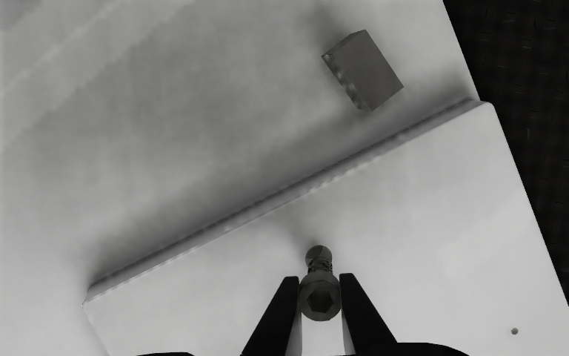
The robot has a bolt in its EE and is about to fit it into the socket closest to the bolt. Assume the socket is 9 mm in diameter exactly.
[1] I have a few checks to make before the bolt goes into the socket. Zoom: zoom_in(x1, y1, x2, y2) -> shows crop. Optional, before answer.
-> zoom_in(290, 210, 390, 310)
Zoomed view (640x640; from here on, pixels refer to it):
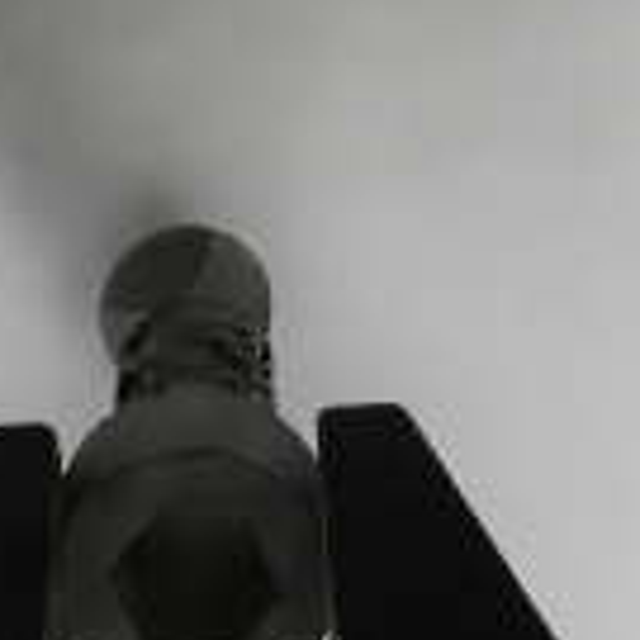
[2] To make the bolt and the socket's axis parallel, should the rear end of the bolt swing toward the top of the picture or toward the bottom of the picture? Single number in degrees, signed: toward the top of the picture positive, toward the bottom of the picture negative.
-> 1
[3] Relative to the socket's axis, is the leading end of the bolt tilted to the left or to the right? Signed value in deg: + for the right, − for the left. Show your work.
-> Leading end at [196, 370]
20 mm back along its center line: [194, 514]
If it were straight, that would be at [289, 504]
The difference has a component of 91.9 px to the left
At about 20.98 px/mm, that's 91.9 / 20.98 = 4.4 mm
Its rear end leans asin(4.4 / 20) = 13° that way, so its leading end points to the right
Answer: 13
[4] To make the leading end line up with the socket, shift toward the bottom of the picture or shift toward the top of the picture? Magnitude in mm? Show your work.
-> Leading end at [196, 370], socket at [185, 310]
Gap along the axis ≈ 1.1 mm
Pushed straight in, it lands at [192, 364]
Its miss has a component of 53.6 px toward the bottom of the picture
Scale that way ≈ 18.49 px/mm
Offset = 53.6 / 18.49 = 2.9 mm
Answer: Up, 2.9 mm
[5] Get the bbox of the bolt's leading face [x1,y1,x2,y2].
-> [117, 295, 275, 444]
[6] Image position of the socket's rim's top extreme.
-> [186, 226]
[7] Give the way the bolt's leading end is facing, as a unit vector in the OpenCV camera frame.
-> [0.06, -0.18, 0.98]
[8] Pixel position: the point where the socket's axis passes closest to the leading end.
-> [190, 316]
